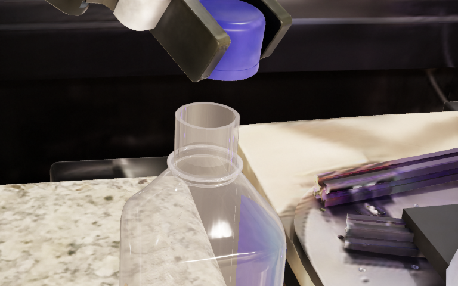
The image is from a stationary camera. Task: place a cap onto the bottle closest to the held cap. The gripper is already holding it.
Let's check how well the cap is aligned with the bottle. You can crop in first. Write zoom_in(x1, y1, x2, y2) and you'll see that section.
zoom_in(160, 0, 350, 190)
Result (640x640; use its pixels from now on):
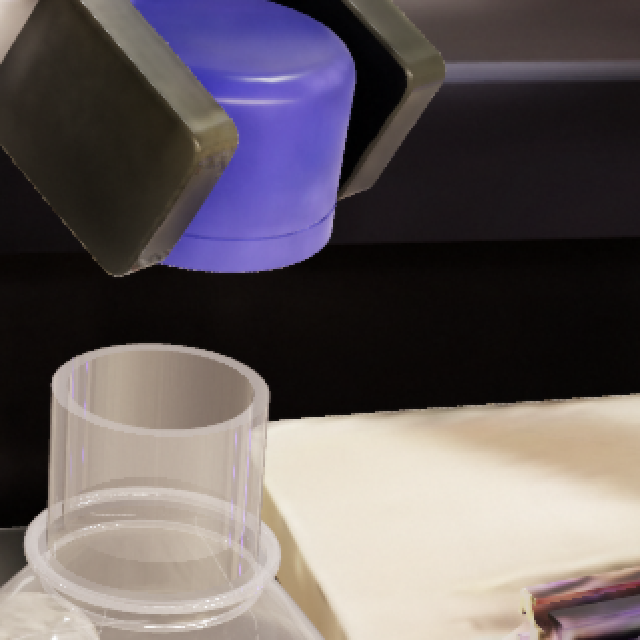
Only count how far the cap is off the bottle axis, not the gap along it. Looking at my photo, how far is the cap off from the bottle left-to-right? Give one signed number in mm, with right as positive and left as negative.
+3.3 mm
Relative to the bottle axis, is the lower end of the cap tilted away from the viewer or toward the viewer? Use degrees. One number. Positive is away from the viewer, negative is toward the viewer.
3
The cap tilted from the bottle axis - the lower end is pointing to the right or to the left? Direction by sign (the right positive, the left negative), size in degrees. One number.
-3
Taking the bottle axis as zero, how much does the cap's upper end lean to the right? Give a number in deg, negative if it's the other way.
3
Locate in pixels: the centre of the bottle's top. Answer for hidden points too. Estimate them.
(160, 388)
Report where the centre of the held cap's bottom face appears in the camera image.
(200, 214)
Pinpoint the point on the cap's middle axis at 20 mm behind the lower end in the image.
(221, 50)
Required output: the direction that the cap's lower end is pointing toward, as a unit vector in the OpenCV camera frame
[-0.12, 0.86, 0.49]
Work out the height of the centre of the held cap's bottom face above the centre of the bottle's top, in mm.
21.1 mm
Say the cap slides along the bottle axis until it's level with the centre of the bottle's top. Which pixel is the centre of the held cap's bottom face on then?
(189, 383)
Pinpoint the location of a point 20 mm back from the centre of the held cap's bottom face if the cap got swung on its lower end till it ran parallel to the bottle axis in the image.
(210, 46)
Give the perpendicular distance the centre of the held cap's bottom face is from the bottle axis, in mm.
3.8 mm
